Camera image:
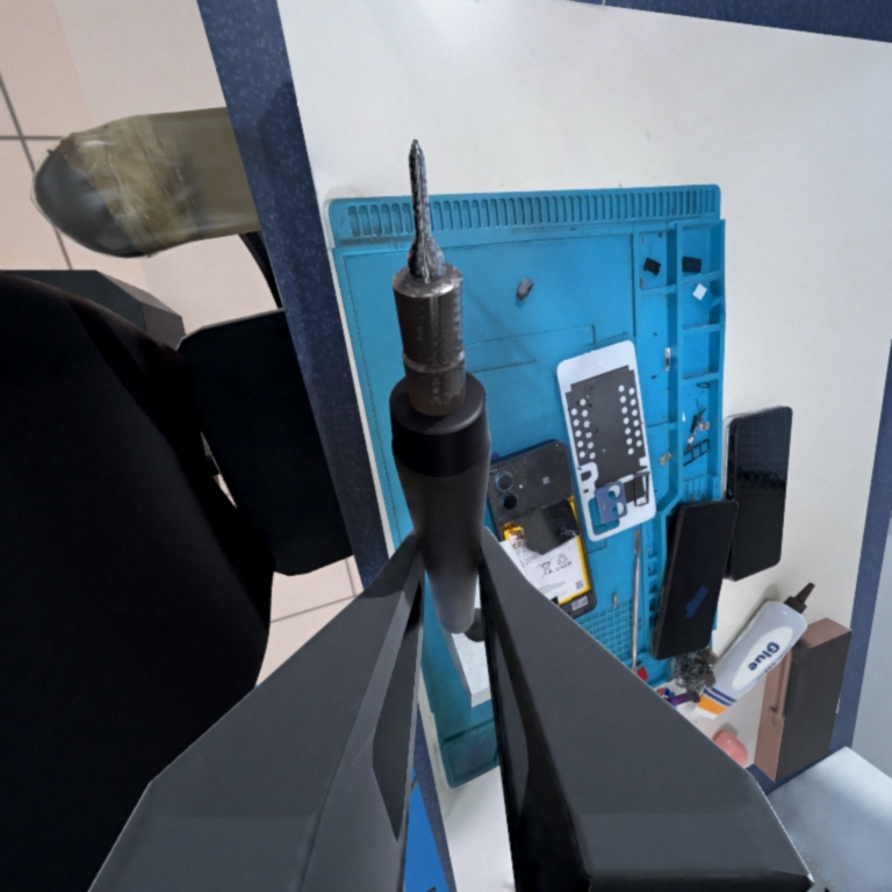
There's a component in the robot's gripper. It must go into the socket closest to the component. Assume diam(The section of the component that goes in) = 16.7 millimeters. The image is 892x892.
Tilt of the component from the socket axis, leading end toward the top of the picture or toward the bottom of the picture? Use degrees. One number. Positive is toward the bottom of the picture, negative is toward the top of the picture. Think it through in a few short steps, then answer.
Leading end at (456, 615)
50 mm back along its center line: (453, 584)
If it were straight, that would be at (451, 573)
The difference has a component of 10.5 px toward the bottom of the picture
At about 2.65 px/mm, that's 10.5 / 2.65 = 4.0 mm
Its tail end leans asin(4.0 / 50) = 5° that way, so its leading end points toward the top of the picture
Answer: -5
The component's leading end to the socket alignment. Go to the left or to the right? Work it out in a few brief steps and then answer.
Leading end at (456, 615), socket at (477, 624)
Gap along the axis ≈ 29.9 mm
Pushed straight in, it lands at (458, 632)
Its miss has a component of 19.3 px to the left
Scale that way ≈ 1.82 px/mm
Offset = 19.3 / 1.82 = 10.6 mm
Answer: right
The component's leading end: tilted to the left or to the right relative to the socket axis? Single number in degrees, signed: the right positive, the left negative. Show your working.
Leading end at (456, 615)
50 mm back along its center line: (453, 584)
If it were straight, that would be at (451, 573)
The difference has a component of 1.7 px to the right
At about 2.66 px/mm, that's 1.7 / 2.66 = 0.6 mm
Its tail end leans asin(0.6 / 50) = 1° that way, so its leading end points to the left
Answer: -1
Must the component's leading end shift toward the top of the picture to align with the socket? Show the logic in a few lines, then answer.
Leading end at (456, 615), socket at (477, 624)
Gap along the axis ≈ 29.9 mm
Pushed straight in, it lands at (458, 632)
Its miss has a component of 7.7 px toward the bottom of the picture
Scale that way ≈ 1.98 px/mm
Offset = 7.7 / 1.98 = 3.9 mm
Answer: yes
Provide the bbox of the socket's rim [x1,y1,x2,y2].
[461, 607, 493, 642]
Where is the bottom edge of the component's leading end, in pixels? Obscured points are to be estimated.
(456, 634)
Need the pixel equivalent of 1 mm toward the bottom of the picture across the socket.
2.0
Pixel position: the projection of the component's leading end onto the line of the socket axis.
(477, 606)
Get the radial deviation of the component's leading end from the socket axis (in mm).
11.3 mm
